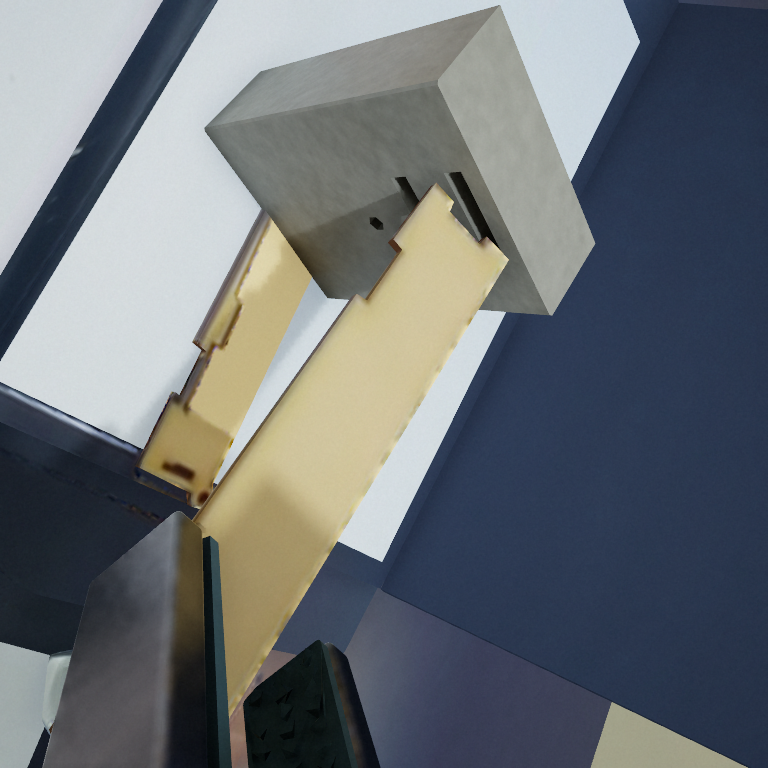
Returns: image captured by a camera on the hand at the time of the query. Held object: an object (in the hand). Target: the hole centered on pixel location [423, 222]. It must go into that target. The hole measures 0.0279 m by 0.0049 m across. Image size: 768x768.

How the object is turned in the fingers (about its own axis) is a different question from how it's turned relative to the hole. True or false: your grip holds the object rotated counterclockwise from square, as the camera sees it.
True
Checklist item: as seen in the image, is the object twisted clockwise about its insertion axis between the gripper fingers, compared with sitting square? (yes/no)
No
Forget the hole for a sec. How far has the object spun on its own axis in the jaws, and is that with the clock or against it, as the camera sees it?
8.6 degrees against the clock
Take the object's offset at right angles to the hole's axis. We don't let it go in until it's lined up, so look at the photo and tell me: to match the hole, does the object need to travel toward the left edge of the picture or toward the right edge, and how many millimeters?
Toward the left edge, 9 mm
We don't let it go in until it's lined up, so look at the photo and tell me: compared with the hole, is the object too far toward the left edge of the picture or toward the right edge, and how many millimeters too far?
Toward the right edge, 9 mm
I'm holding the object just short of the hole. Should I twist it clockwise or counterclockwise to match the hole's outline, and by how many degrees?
Clockwise, 21.9 degrees.
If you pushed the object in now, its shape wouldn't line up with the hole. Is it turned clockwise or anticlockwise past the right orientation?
It's turned anticlockwise past it.
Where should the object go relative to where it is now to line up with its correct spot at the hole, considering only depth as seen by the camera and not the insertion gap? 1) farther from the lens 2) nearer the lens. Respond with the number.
1
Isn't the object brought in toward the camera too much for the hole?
Yes
